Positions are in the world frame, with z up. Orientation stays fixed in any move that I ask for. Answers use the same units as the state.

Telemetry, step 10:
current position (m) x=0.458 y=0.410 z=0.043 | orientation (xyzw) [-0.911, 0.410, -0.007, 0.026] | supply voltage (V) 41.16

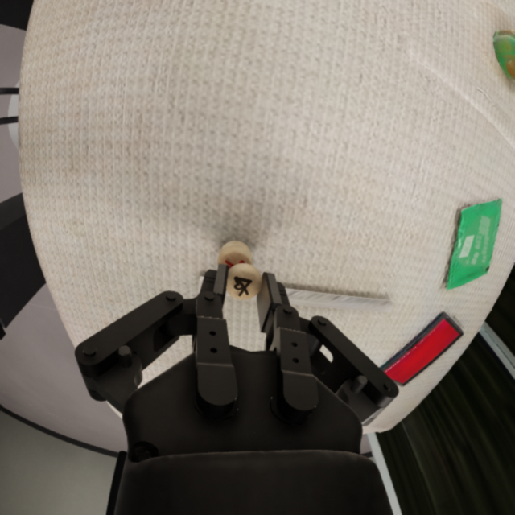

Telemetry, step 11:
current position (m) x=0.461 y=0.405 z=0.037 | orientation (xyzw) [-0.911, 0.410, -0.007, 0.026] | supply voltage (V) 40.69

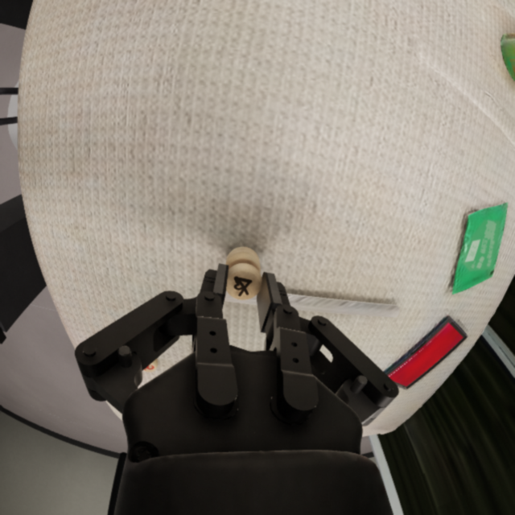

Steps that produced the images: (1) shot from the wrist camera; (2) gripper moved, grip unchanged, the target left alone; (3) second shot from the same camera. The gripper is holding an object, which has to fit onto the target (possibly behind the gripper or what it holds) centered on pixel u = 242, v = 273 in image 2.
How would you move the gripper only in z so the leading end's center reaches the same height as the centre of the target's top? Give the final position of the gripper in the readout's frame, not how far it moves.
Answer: x=0.461 y=0.405 z=0.035

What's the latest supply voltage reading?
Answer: 40.69 V

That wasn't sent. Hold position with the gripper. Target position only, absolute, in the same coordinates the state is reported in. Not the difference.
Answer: x=0.461 y=0.405 z=0.037
